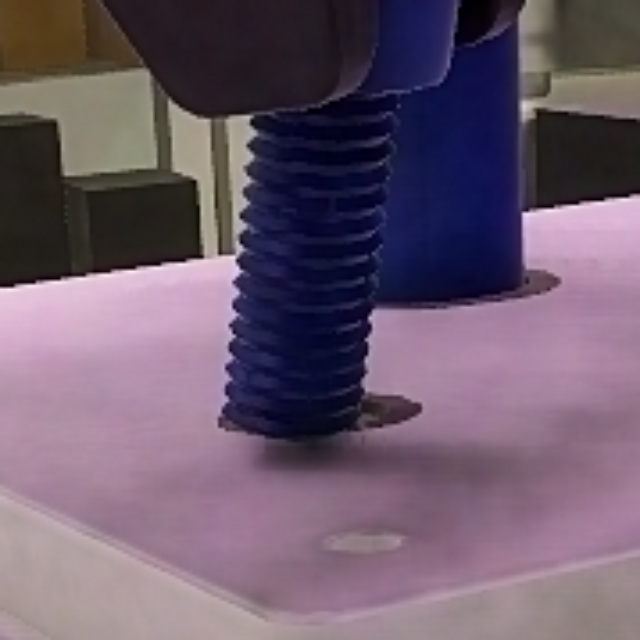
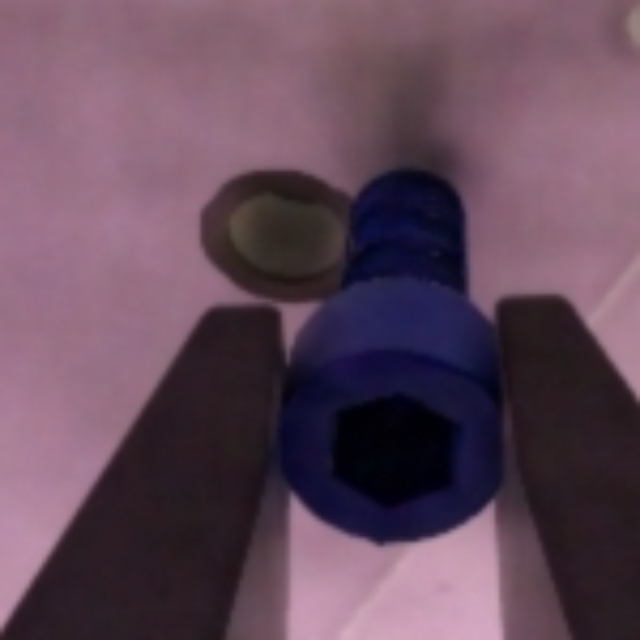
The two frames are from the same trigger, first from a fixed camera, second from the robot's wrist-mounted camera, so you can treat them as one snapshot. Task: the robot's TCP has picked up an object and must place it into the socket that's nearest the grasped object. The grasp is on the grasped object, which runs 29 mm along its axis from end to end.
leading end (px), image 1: (290, 418)
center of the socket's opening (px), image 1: (319, 413)
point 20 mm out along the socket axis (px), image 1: (303, 83)
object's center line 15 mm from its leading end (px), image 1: (320, 164)
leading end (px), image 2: (408, 217)
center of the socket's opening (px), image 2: (287, 239)
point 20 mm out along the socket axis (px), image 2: (243, 443)
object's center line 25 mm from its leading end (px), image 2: (389, 415)
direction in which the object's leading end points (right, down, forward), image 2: [-0.02, -0.42, 0.91]
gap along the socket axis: 1.8 mm
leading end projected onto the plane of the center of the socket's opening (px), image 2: (410, 201)
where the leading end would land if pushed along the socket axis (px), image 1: (292, 448)
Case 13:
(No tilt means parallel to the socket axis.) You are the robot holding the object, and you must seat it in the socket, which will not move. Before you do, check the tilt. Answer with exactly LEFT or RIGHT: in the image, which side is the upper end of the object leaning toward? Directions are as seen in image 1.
RIGHT
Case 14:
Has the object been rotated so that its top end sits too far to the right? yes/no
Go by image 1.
yes
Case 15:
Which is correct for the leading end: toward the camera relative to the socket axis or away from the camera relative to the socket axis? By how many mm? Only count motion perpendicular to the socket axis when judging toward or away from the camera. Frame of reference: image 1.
toward, 9.8 mm
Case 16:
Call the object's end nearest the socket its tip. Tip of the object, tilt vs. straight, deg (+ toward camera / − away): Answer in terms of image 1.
-8.7°
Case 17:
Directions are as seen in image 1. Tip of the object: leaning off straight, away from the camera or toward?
Away
